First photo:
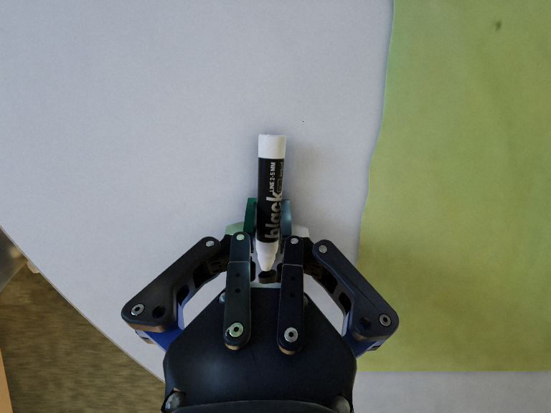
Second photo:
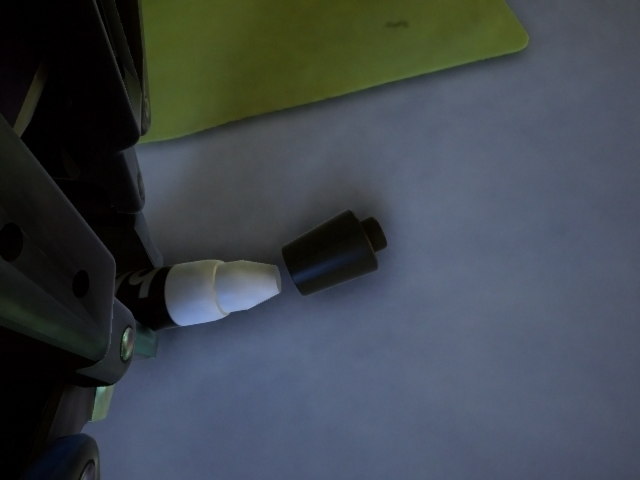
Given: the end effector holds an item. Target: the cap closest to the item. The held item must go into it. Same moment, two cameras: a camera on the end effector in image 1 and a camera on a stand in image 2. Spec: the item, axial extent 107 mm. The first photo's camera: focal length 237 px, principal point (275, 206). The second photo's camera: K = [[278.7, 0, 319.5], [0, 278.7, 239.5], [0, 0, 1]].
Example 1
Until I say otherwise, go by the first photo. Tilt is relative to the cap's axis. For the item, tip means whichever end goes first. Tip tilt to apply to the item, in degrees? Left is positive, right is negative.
-13°

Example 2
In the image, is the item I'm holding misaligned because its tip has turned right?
No

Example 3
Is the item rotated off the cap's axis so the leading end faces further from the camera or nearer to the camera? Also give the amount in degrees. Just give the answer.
8° further

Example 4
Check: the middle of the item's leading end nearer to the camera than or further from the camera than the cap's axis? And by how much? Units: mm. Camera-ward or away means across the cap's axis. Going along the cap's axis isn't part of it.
0 mm

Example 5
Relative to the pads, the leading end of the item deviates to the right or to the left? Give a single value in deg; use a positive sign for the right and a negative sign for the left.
0
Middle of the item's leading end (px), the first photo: (265, 268)
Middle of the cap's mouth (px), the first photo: (267, 273)
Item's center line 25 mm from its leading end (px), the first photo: (267, 241)
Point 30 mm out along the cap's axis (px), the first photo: (259, 240)
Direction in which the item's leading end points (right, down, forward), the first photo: [-0.05, 0.95, 0.31]
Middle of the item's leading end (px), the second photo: (278, 279)
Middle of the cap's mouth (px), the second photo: (293, 271)
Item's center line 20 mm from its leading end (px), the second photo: (211, 289)
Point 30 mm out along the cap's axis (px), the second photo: (201, 314)
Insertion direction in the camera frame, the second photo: [0.91, -0.42, -0.01]
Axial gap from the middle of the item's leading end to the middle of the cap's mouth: 5 mm
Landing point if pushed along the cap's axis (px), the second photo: (293, 271)
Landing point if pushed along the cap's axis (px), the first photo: (267, 273)
